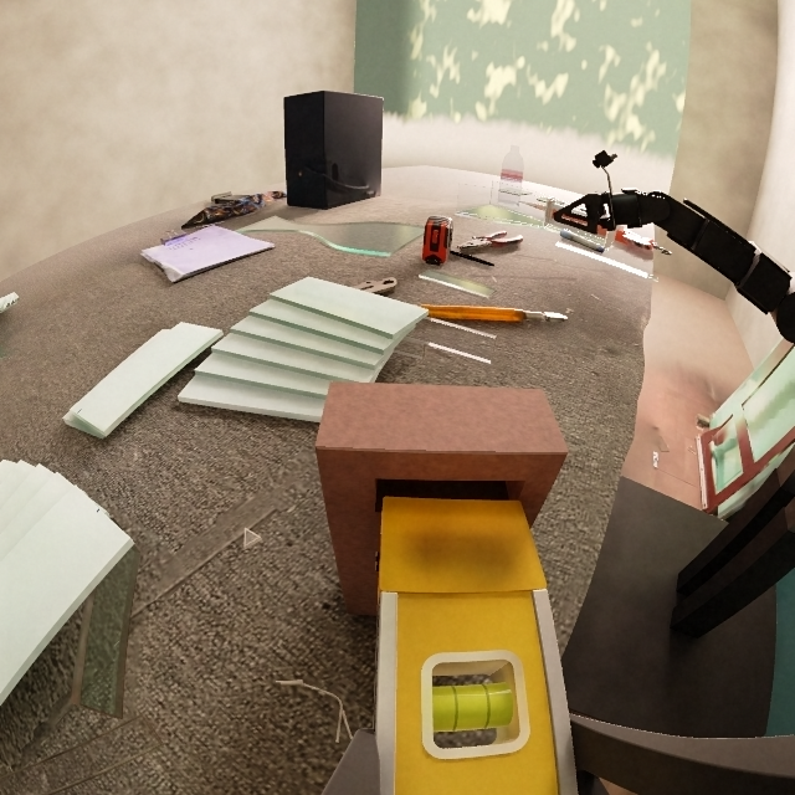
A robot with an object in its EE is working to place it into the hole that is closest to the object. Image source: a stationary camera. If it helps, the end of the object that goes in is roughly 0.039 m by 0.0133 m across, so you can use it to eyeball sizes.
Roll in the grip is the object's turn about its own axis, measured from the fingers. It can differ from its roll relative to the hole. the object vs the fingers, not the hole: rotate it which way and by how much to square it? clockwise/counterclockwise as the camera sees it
clockwise, 2°
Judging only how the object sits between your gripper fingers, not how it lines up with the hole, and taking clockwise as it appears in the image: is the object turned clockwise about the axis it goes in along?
No
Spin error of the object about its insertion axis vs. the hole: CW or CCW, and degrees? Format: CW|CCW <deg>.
CW 2
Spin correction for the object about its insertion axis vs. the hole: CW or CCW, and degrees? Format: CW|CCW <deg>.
CCW 2
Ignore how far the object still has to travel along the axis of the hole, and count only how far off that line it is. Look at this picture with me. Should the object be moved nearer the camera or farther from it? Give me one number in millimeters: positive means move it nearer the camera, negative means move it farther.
+3 mm
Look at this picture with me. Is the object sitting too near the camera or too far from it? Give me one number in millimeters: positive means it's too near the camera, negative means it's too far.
-3 mm
